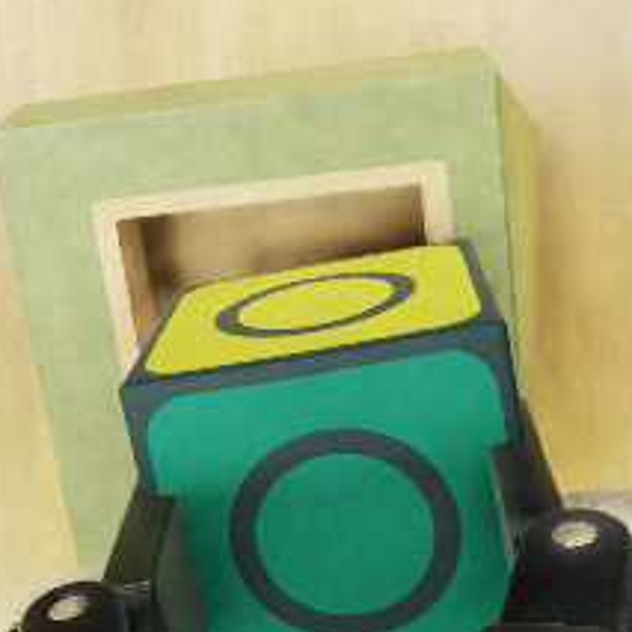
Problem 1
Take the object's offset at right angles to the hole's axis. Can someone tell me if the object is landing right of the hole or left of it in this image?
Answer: It's landing right of it.
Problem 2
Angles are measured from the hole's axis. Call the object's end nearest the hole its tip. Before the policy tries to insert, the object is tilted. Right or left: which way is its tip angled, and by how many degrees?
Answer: Right, 2.0 degrees
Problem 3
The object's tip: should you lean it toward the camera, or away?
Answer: toward
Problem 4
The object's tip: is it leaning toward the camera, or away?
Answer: away
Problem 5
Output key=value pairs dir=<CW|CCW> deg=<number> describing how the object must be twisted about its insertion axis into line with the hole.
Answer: dir=CW deg=3.9
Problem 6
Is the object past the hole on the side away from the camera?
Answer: Yes
